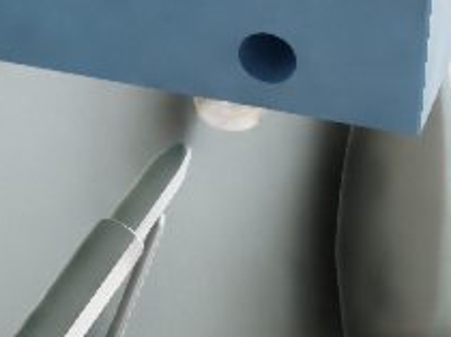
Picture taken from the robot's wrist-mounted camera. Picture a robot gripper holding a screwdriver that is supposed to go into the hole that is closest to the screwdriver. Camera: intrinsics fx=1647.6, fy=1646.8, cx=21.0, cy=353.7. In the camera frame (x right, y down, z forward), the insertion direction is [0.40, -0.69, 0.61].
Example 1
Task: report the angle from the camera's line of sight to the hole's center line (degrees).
40

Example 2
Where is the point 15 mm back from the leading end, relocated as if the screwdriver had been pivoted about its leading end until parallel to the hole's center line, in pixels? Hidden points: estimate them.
(133, 238)

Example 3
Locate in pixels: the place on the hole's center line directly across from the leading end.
(233, 121)

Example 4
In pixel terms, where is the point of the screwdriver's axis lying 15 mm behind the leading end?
(107, 252)

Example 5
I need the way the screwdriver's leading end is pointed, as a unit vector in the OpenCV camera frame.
[0.56, -0.77, 0.31]

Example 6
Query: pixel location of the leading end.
(184, 146)

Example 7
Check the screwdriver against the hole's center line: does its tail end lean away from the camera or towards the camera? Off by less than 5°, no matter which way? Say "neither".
away

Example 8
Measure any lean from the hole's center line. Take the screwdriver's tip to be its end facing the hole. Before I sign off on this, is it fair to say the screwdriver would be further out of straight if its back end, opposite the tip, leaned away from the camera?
Yes

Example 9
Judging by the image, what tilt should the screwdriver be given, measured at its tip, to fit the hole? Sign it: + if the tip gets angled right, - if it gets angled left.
-6°

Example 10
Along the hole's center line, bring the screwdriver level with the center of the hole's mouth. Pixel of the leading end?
(219, 84)

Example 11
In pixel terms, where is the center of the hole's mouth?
(267, 58)

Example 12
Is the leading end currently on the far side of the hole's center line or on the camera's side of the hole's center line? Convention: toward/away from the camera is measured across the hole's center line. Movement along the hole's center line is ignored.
far side

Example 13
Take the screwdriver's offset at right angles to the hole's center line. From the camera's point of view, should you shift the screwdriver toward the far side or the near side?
The near side

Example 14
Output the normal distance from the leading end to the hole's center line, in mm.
7
